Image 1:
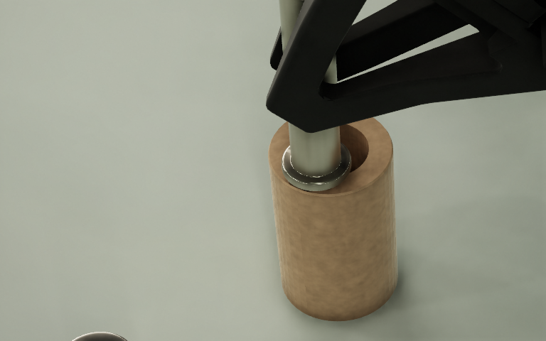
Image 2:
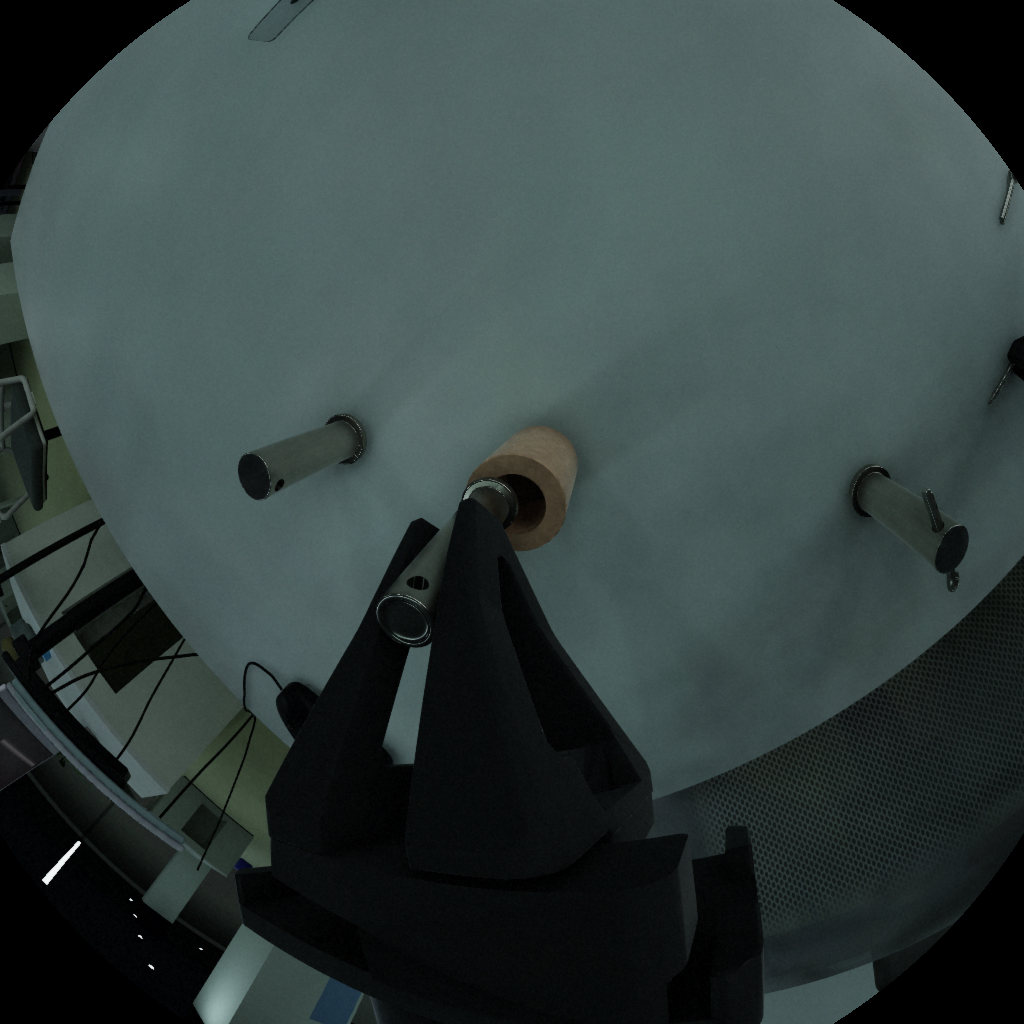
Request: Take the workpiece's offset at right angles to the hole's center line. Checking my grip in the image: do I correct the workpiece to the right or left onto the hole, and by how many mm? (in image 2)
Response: Right, 7.4 mm
